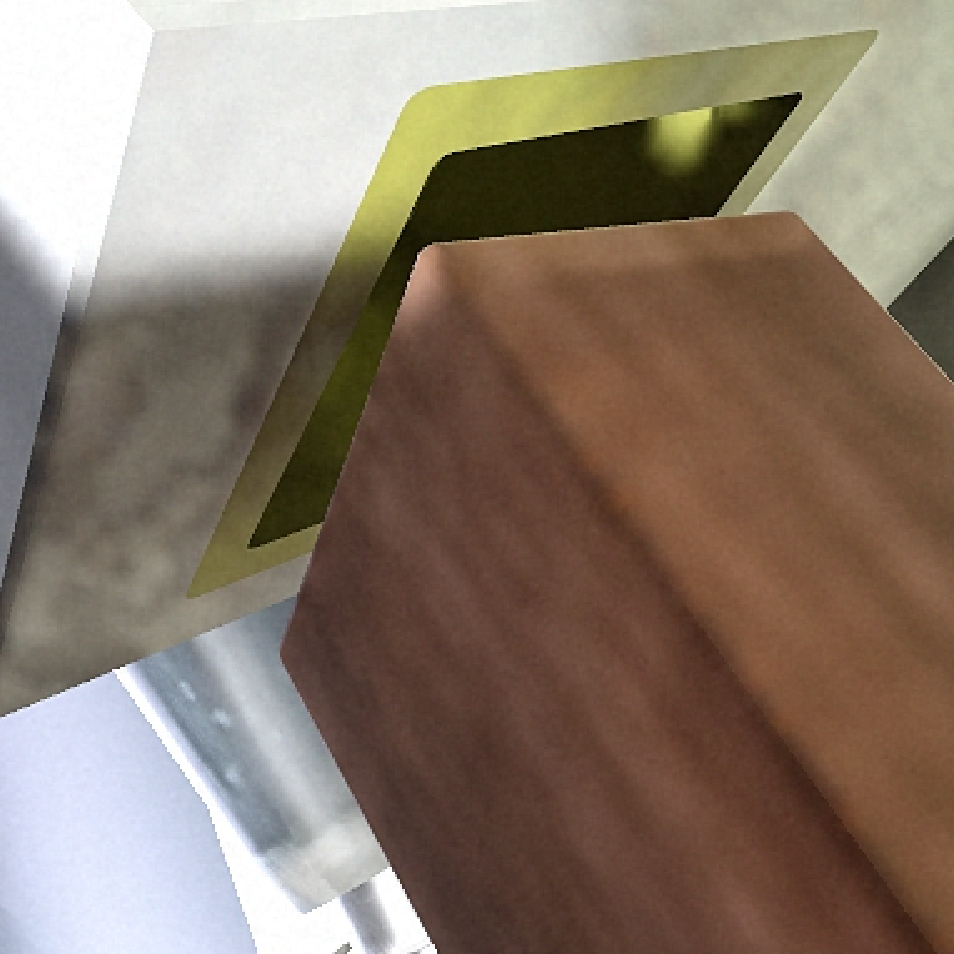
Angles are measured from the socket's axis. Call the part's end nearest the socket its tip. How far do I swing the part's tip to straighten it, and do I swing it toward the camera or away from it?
11°, toward the camera

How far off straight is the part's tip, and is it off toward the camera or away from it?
11°, away from the camera

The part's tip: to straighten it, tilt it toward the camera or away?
Toward, by 11°.

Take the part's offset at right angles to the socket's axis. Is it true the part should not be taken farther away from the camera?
No

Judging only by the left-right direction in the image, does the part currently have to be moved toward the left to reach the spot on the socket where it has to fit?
No
